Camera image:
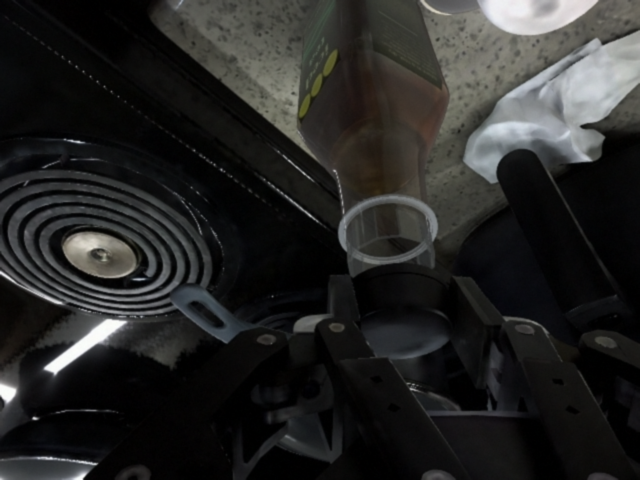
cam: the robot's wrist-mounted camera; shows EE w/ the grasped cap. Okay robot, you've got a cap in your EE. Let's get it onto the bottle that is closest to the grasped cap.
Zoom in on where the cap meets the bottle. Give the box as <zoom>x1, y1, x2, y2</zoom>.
<zoom>320, 190, 510, 380</zoom>
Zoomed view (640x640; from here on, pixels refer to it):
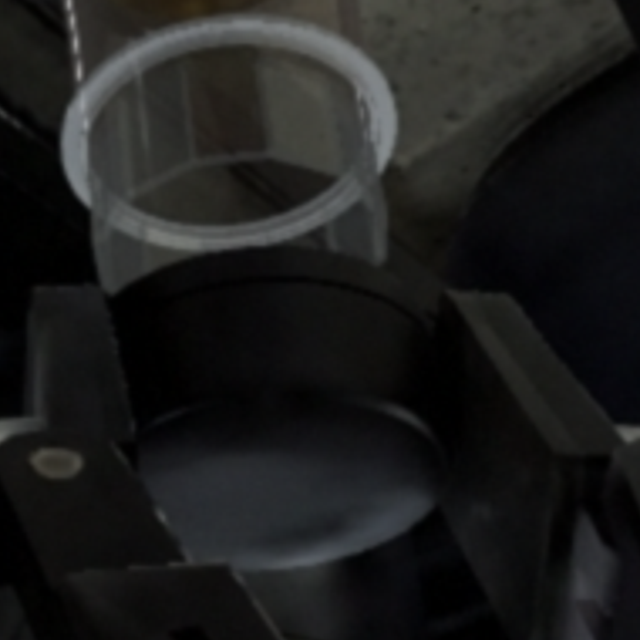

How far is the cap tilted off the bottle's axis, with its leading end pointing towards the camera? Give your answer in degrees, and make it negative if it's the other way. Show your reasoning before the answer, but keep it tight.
Leading end at [250, 347]
10 mm back along its center line: [261, 425]
If it were straight, that would be at [260, 424]
The difference has a component of 1.4 px away from the camera
At about 5.19 px/mm, that's 1.4 / 5.19 = 0.3 mm
Its tail end leans asin(0.3 / 10) = 2° that way, so its leading end points towards the camera
Final answer: 2

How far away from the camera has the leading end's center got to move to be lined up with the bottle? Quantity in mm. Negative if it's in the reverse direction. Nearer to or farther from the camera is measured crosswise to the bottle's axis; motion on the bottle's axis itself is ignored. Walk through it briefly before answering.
Leading end at [250, 347], bottle at [239, 250]
Gap along the axis ≈ 8.5 mm
Pushed straight on, it lands at [242, 286]
Its miss has a component of 36.4 px away from the camera
Scale that way ≈ 5.54 px/mm
Offset = 36.4 / 5.54 = 6.6 mm
Final answer: -6.6

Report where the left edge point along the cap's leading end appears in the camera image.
[77, 367]

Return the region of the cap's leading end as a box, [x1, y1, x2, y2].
[77, 240, 426, 438]

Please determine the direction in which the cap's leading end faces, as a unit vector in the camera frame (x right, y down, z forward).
[-0.01, -0.75, 0.66]
